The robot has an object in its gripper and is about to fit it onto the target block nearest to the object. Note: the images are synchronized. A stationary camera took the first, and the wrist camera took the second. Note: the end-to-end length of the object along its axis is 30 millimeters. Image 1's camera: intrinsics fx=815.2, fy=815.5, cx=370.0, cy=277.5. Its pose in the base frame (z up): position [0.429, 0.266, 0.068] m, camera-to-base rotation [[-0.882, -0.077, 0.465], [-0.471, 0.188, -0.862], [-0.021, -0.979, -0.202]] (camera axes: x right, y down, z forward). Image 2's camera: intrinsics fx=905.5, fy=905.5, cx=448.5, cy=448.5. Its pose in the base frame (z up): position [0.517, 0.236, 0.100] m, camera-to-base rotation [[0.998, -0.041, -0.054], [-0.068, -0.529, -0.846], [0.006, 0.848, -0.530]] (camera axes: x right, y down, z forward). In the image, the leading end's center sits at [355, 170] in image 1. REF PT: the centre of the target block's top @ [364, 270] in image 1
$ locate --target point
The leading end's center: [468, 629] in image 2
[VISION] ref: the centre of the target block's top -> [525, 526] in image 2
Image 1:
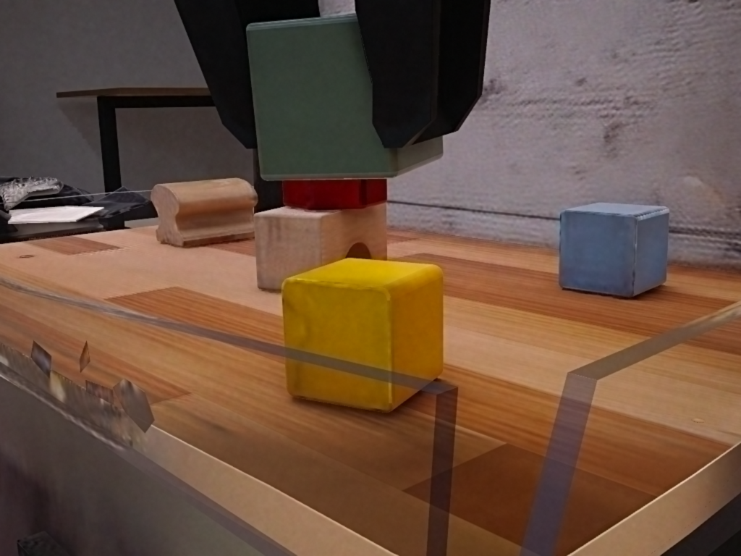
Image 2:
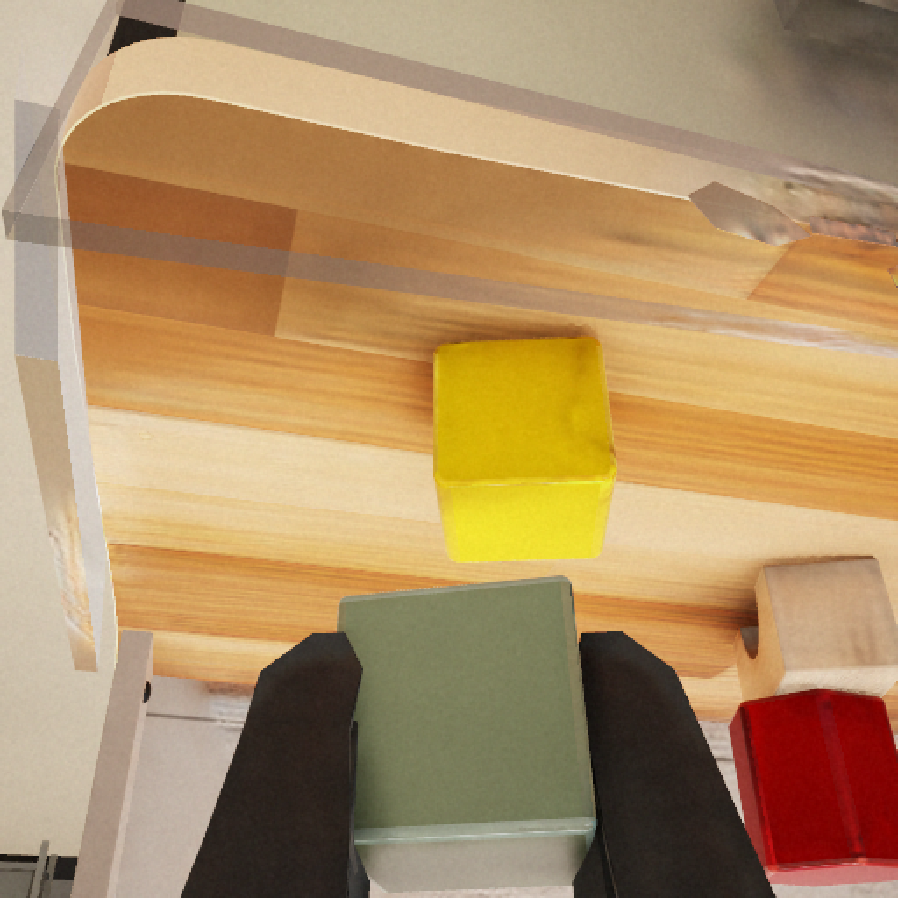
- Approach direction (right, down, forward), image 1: [0.02, 0.98, 0.20]
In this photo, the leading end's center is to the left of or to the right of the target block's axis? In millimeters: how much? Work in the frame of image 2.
9 mm left
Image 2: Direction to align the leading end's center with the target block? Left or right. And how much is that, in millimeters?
9 mm right
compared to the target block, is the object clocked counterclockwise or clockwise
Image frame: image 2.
counterclockwise
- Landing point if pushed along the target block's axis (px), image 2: [465, 470]
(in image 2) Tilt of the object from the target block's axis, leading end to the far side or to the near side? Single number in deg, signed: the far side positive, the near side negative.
4
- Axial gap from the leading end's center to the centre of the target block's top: 25 mm
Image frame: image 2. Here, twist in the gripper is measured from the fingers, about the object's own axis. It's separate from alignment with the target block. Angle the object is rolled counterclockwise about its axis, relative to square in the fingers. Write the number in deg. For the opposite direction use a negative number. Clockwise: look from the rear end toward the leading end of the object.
9
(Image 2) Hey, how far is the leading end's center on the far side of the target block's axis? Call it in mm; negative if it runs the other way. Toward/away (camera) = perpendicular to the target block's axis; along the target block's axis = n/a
-19
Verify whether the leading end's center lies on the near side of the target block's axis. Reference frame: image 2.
Yes
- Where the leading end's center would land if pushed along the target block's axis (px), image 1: [358, 290]
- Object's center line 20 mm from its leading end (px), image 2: [471, 778]
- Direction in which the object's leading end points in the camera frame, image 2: [-0.01, -0.81, 0.59]
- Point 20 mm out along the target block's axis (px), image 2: [531, 639]
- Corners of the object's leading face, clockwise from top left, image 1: [258, 181], [323, 161], [445, 160], [396, 181]
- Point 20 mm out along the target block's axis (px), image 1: [362, 187]
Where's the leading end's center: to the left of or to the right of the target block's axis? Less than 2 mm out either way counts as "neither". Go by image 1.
neither
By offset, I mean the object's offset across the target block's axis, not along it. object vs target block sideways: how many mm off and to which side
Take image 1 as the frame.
1 mm, left
